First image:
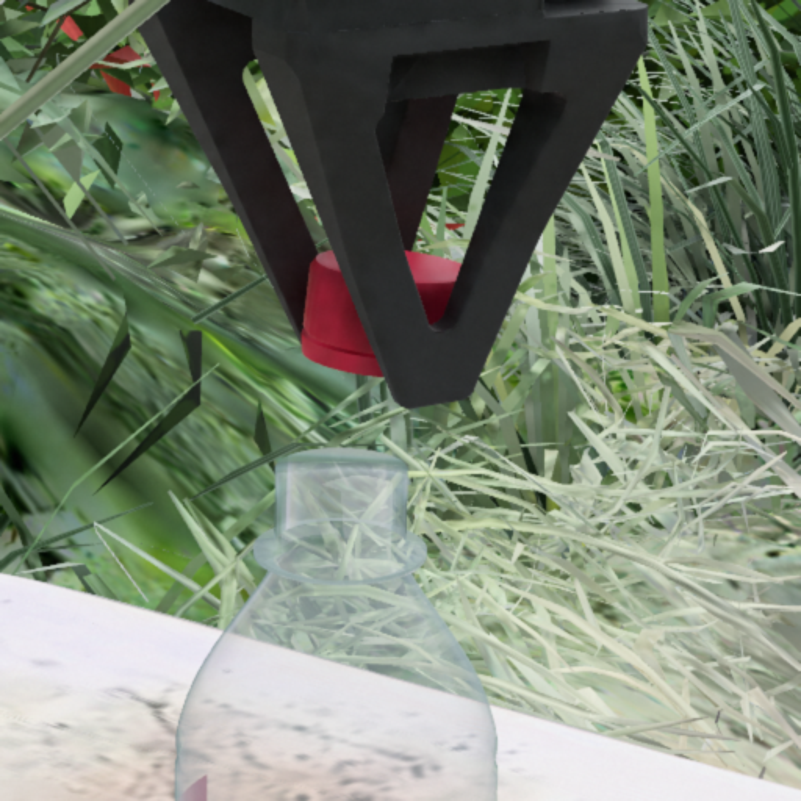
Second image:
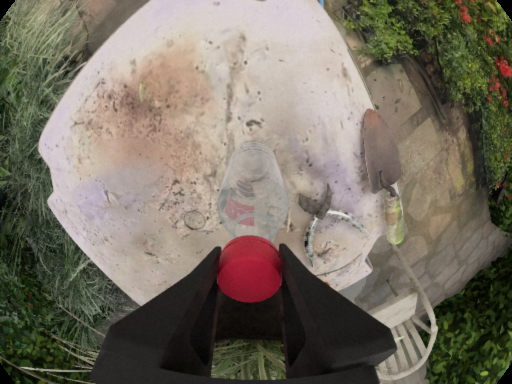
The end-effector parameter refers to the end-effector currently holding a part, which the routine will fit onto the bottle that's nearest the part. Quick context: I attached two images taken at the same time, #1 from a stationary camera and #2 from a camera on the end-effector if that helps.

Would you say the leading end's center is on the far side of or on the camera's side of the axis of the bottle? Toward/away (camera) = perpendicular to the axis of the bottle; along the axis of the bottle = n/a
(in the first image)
Far side
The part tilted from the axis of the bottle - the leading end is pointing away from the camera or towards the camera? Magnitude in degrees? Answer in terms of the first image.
Towards, 3 deg
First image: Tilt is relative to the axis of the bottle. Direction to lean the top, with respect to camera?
Toward the camera.
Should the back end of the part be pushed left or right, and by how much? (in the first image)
Left, 4°
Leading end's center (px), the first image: (385, 357)
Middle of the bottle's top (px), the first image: (341, 468)
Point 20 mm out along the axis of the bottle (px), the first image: (343, 366)
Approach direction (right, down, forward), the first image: [-0.02, 0.95, 0.30]
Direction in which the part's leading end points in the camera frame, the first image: [-0.10, 0.96, 0.25]
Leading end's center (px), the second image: (250, 259)
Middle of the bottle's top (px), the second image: (252, 248)
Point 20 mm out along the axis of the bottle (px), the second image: (252, 271)
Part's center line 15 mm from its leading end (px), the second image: (249, 278)
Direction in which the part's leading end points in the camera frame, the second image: [0.00, -0.35, 0.94]
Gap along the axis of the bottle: 20.4 mm
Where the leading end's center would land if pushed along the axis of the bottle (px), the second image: (250, 237)
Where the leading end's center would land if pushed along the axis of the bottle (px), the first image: (383, 460)
